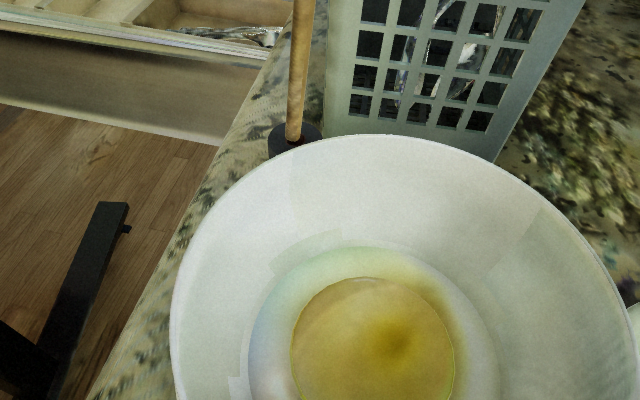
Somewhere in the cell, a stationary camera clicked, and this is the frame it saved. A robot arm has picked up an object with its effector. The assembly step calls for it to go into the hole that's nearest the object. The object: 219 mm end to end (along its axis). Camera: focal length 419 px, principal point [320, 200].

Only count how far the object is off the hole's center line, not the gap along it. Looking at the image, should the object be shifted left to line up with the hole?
No
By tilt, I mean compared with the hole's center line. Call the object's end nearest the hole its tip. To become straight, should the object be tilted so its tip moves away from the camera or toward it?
It should be tilted so its tip moves toward the camera.
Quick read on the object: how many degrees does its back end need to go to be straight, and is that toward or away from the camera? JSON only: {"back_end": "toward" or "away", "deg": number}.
{"back_end": "away", "deg": 11}
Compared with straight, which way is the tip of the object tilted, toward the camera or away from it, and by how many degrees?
Away from the camera, 11°
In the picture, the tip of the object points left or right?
left
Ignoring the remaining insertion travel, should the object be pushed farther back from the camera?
Yes.
